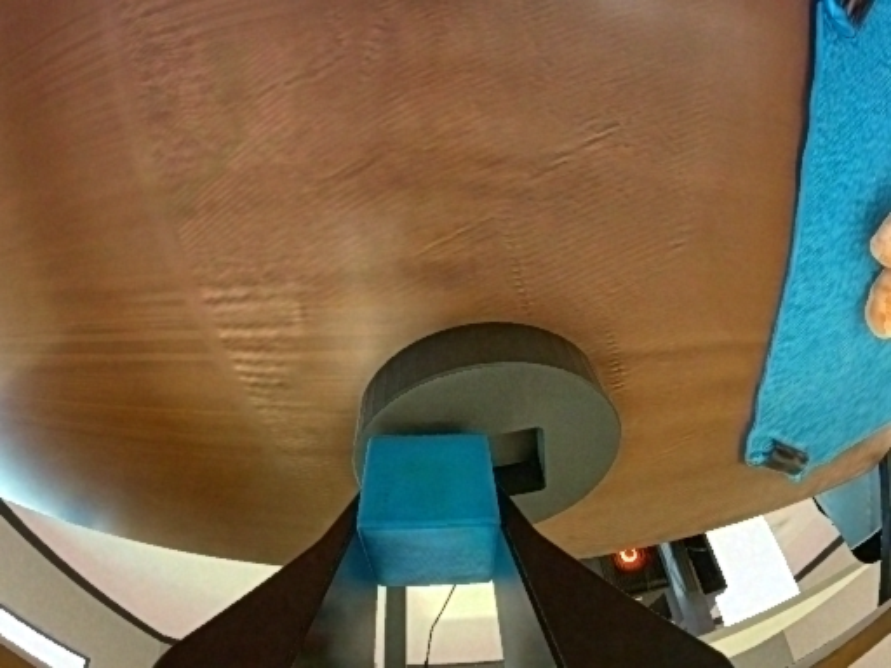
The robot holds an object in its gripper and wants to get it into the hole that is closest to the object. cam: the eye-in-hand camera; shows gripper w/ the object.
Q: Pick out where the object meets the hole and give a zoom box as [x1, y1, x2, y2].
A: [180, 238, 610, 668]
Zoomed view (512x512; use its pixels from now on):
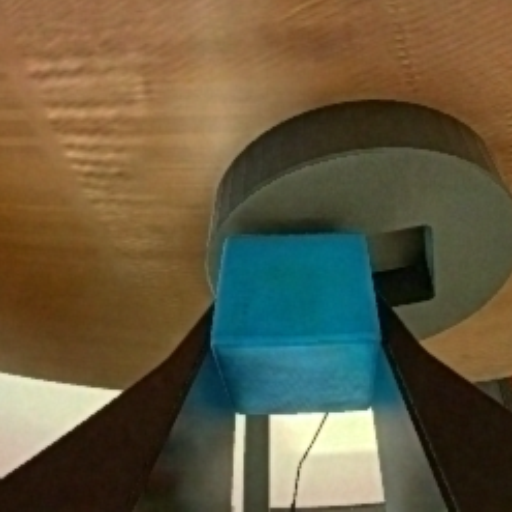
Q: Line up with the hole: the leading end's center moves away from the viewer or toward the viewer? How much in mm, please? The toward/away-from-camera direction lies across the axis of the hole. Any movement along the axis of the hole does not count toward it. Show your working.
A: Leading end at [297, 277], hole at [369, 277]
Gap along the axis ≈ 9.0 mm
Pushed straight in, it lands at [296, 247]
Its miss has a component of 35.6 px toward the viewer
Scale that way ≈ 2.46 px/mm
Offset = 35.6 / 2.46 = 14.5 mm
Answer: Away, 14.5 mm
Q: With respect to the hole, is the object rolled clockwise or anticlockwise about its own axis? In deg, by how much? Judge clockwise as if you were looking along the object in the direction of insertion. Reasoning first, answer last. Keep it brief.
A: Across its leading end, its midline runs from [232, 278] to [362, 274]
Matched to the hole, that would run from [235, 285] to [361, 266]
So it's rolled about 10° clockwise
Answer: Clockwise, 10°
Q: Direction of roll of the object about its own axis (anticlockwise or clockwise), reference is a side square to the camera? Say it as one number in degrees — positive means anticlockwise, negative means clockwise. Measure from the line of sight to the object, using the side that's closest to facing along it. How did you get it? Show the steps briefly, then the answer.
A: Across its leading end, its midline runs from [232, 278] to [362, 274]
Square to the camera, that would run from [232, 276] to [362, 275]
So it's rolled about 2° anticlockwise
Answer: 2
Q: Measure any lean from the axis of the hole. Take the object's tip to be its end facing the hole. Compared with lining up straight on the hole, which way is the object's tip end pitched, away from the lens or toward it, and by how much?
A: Away from the lens, 5°
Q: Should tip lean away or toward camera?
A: toward
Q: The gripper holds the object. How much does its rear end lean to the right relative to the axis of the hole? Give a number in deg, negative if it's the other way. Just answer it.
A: 0
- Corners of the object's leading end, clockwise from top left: [224, 232], [365, 228], [360, 312], [240, 316]
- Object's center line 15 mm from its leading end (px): [298, 329]
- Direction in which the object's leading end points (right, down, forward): [-0.04, -0.48, 0.88]
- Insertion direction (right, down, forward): [-0.04, -0.56, 0.83]
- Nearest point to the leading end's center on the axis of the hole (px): [373, 305]
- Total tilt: 5°
